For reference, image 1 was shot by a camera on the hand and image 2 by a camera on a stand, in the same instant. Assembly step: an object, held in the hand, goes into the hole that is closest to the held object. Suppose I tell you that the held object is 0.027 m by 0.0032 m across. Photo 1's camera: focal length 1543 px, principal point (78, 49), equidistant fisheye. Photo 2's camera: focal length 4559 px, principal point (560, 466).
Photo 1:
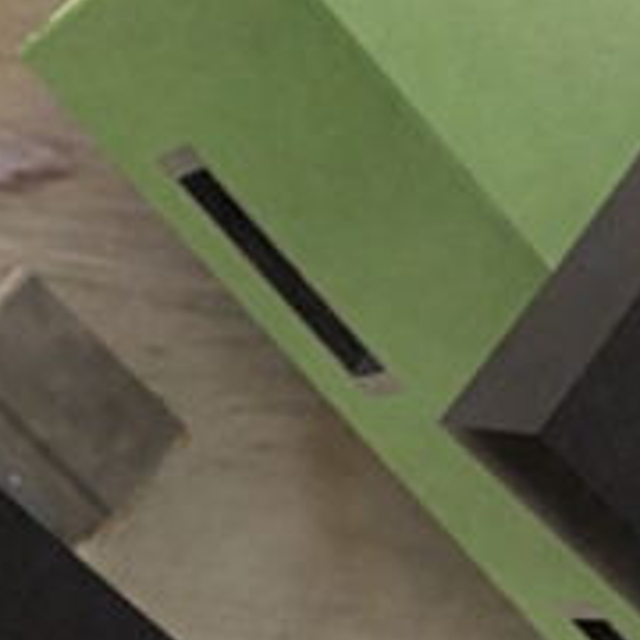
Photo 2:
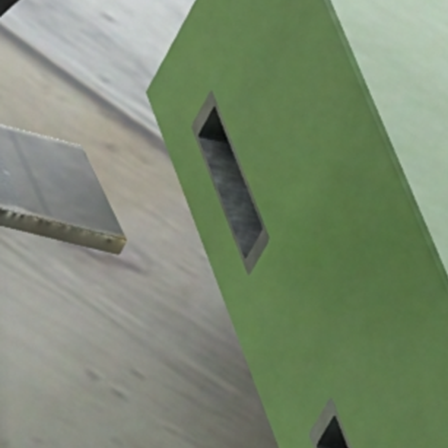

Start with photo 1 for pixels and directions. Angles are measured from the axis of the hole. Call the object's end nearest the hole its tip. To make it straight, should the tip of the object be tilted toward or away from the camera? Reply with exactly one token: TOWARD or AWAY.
TOWARD
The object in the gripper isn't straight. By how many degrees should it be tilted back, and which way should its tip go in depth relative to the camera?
4°, tip toward the camera
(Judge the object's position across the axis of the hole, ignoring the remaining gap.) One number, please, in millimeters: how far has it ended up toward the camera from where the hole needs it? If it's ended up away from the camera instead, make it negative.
-11 mm
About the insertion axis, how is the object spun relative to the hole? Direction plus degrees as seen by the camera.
CCW 6°
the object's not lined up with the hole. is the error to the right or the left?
to the left
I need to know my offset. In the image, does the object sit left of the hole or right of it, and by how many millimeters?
Left of it, 9 mm
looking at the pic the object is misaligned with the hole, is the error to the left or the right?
to the left
